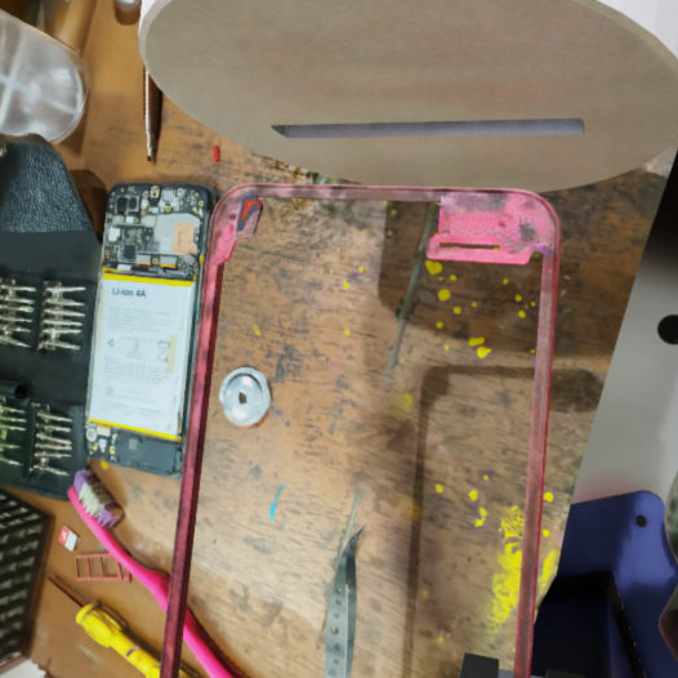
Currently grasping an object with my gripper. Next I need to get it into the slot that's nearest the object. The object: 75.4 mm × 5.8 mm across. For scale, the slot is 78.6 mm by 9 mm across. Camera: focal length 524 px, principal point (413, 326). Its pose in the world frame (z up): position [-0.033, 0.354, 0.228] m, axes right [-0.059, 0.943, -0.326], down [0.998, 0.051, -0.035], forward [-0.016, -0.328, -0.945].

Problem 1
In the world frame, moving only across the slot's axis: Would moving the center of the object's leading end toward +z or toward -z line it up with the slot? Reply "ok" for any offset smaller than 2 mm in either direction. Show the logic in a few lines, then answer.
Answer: Move to the right ≈ 6.3 mm, along [0.05, 0.92, -0.39]
Move further from the camera ≈ 15.9 mm, along [-0.02, -0.39, -0.92]
z: 6.3 × -0.39 + 15.9 × -0.92 = -17.1 mm
Answer: -z
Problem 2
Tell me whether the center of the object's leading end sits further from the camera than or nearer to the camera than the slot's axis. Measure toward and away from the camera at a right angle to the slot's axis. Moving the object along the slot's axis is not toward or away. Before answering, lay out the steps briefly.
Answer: Leading end at (380, 188), slot at (415, 129)
Gap along the axis ≈ 19.2 mm
Pushed straight in, it lands at (390, 98)
Its miss has a component of 27.7 px nearer to the camera
Scale that way ≈ 1.74 px/mm
Offset = 27.7 / 1.74 = 15.9 mm
Answer: Nearer
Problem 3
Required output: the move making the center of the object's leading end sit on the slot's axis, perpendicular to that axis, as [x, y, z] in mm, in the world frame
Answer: [0.0, -0.3, -17.1]
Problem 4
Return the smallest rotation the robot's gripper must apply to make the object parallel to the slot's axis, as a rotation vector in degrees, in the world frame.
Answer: [0, 3, -3]
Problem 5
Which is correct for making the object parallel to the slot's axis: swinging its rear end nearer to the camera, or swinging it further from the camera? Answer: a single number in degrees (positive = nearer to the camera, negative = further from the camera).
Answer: -4
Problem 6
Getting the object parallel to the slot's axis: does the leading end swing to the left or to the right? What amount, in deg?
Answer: 1° right
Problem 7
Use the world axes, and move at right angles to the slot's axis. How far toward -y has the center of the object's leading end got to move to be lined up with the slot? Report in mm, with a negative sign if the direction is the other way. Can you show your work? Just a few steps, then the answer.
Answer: Move to the right ≈ 6.3 mm, along [0.05, 0.92, -0.39]
Move further from the camera ≈ 15.9 mm, along [-0.02, -0.39, -0.92]
y: 6.3 × 0.92 + 15.9 × -0.39 = -0.4 mm
Answer: +0.4
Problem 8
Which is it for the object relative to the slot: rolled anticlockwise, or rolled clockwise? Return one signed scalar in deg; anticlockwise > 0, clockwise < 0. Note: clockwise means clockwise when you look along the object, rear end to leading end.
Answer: -8
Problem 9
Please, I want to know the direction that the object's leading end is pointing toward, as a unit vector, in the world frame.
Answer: [-1.00, 0.01, -0.05]
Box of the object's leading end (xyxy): [230, 180, 542, 196]
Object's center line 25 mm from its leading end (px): (369, 304)
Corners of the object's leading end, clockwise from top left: (230, 180), (542, 187), (540, 196), (243, 188)
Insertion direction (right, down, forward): [0.11, -0.99, 0.00]
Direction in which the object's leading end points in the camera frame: [0.09, -0.99, 0.06]
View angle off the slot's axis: 70°
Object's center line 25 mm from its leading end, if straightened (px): (367, 305)
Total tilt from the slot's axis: 4°
